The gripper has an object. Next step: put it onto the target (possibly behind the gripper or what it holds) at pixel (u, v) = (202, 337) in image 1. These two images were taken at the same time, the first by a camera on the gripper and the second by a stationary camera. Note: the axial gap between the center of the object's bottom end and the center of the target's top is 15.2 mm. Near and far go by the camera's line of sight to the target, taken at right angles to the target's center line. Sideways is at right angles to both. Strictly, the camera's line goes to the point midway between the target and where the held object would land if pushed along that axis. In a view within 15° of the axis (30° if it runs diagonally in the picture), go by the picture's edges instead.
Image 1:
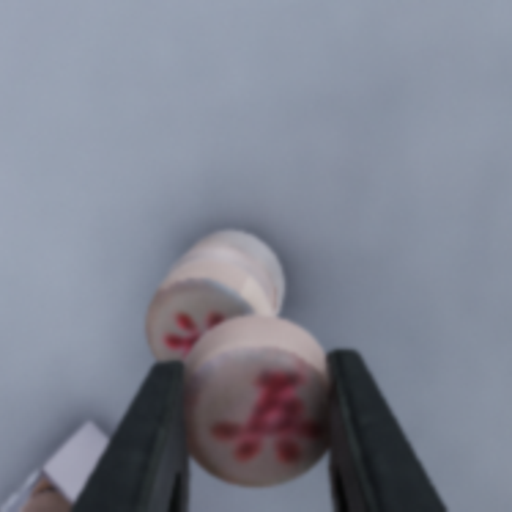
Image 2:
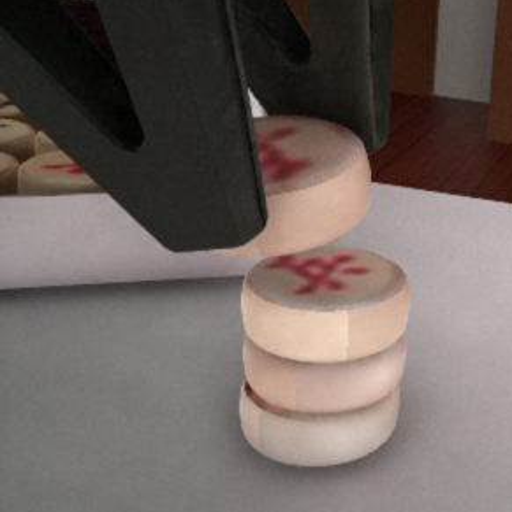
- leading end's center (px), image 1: (256, 380)
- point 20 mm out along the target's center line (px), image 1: (170, 401)
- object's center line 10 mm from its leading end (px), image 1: (257, 421)
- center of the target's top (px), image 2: (327, 273)
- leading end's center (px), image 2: (277, 213)
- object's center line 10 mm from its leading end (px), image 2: (266, 149)
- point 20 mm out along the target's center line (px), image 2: (329, 156)
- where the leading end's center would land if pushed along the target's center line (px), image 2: (278, 308)
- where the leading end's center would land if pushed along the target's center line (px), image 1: (271, 332)
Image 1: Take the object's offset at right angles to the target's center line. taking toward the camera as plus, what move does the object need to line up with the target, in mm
-7.4 mm
